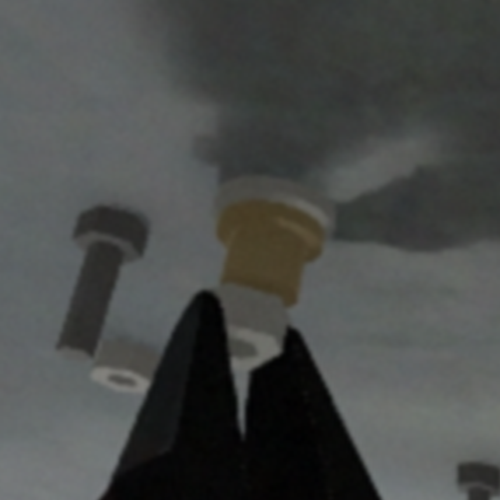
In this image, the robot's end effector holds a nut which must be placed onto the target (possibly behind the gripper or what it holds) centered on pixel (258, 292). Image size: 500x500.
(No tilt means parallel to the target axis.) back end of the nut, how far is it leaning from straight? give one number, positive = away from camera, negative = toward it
-5°
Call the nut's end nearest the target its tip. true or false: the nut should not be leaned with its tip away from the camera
true
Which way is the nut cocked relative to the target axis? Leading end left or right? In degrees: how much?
0 degrees
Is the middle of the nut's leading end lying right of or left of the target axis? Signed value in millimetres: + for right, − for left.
-1.5
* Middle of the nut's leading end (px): (242, 309)
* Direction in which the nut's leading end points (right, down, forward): [0.14, -0.72, 0.68]
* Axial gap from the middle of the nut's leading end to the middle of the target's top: 2.5 mm
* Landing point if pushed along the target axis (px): (246, 289)
